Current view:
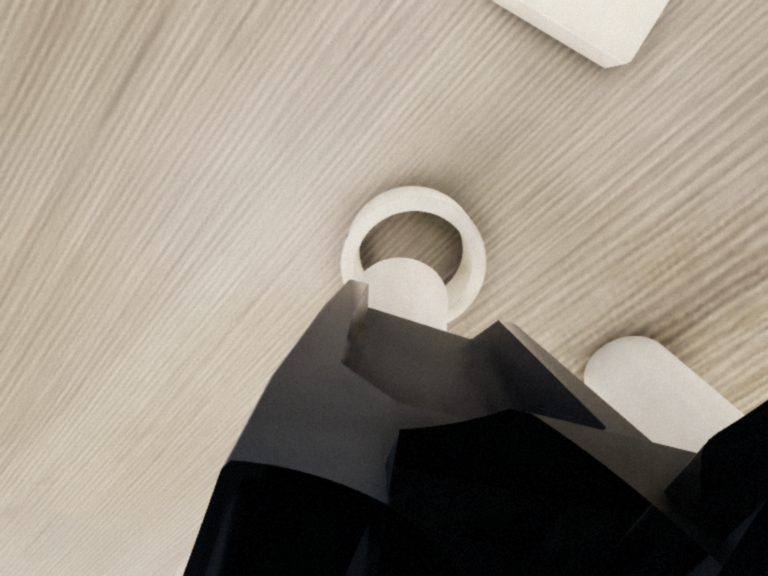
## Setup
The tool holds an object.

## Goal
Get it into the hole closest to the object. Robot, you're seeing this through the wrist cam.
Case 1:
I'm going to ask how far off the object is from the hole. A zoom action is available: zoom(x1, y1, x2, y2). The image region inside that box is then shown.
zoom(240, 120, 520, 400)
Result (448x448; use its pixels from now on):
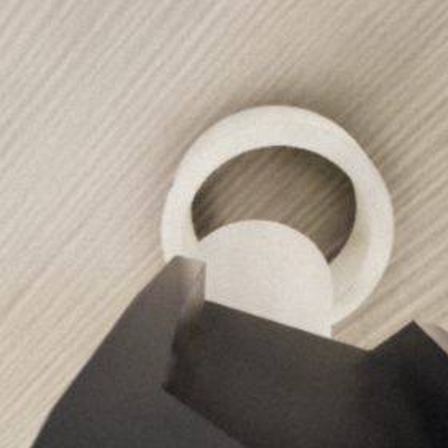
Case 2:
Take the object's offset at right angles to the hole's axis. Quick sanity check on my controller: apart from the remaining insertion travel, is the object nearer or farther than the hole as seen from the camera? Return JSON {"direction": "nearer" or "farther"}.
{"direction": "farther"}
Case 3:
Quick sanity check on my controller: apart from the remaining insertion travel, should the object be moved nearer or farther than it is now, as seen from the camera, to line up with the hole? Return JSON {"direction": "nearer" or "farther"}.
{"direction": "nearer"}
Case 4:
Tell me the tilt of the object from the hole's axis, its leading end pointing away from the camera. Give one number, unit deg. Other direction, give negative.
0
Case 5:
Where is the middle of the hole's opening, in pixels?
(277, 238)
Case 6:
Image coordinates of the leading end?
(254, 292)
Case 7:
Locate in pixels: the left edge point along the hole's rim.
(184, 247)
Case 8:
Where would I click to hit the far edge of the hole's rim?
(283, 321)
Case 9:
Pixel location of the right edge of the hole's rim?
(371, 230)
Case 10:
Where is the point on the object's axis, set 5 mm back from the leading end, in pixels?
(255, 306)
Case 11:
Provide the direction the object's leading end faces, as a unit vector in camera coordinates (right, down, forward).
[0.00, -0.39, 0.92]
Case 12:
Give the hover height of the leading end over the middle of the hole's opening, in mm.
14.7 mm
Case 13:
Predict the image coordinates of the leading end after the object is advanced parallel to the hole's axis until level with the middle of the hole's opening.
(253, 256)
